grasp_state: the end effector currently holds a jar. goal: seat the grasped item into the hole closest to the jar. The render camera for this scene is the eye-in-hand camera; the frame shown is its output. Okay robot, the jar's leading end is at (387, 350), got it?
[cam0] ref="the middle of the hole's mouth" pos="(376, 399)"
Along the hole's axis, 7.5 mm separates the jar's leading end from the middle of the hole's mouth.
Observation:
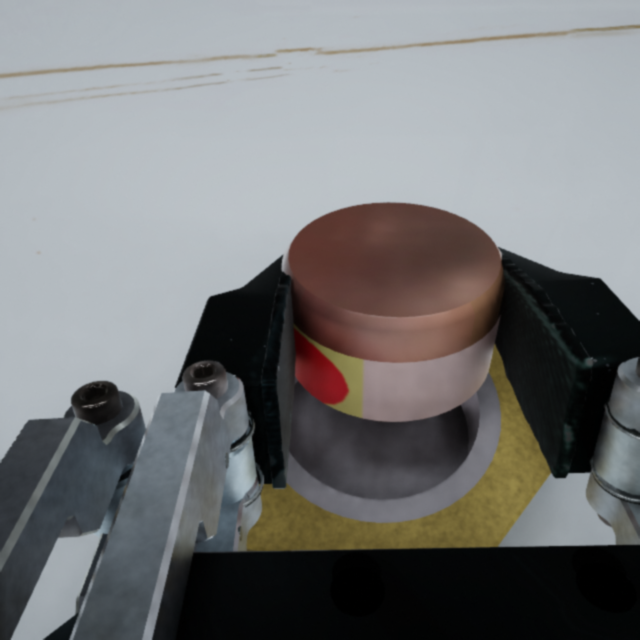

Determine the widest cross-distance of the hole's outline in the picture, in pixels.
206 px
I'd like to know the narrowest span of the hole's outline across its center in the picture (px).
178 px
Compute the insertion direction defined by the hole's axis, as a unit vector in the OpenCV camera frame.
[0.02, 0.62, 0.79]
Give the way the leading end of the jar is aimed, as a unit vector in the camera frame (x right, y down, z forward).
[0.03, 0.78, 0.63]
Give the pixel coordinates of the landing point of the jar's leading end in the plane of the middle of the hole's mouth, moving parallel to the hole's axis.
(384, 368)
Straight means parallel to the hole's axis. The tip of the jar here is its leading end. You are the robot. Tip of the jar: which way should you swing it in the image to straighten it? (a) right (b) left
b
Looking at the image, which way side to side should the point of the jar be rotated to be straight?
Left
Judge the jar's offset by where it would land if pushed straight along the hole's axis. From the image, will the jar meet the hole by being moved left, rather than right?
Yes
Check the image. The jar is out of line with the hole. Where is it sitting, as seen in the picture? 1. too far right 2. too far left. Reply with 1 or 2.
1
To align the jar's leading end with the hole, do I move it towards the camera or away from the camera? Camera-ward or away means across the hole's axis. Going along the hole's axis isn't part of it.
towards
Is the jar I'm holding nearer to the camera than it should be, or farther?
It's farther than it should be.
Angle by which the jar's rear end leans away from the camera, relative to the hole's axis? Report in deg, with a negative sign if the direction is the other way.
12.5
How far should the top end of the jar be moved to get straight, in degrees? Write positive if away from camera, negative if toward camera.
-12.5°
